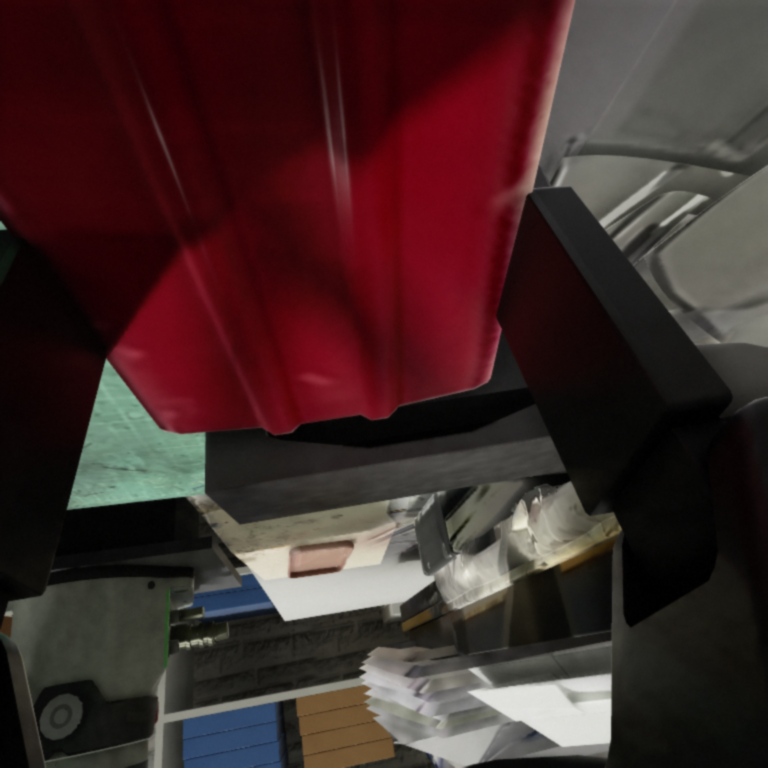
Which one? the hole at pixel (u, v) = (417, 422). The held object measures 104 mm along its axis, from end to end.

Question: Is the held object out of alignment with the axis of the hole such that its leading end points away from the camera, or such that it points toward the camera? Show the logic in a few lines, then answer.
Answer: Leading end at [330, 415]
50 mm back along its center line: [274, 170]
If it were straight, that would be at [276, 206]
The difference has a component of 39.2 px away from the camera
At about 6.44 px/mm, that's 39.2 / 6.44 = 6.1 mm
Its rear end leans asin(6.1 / 50) = 7° that way, so its leading end points toward the camera
Final answer: Toward
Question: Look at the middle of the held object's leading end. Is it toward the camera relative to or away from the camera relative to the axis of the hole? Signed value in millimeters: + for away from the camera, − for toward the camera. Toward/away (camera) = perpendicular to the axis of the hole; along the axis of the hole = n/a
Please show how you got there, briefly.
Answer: Leading end at [330, 415], hole at [417, 422]
Gap along the axis ≈ 12.4 mm
Pushed straight in, it lands at [337, 441]
Its miss has a component of 12.7 px toward the camera
Scale that way ≈ 4.33 px/mm
Offset = 12.7 / 4.33 = 2.9 mm
Final answer: -2.9
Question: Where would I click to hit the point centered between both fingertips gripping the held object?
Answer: [297, 247]
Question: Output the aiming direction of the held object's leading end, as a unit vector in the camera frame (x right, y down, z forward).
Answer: [0.04, 0.59, 0.81]
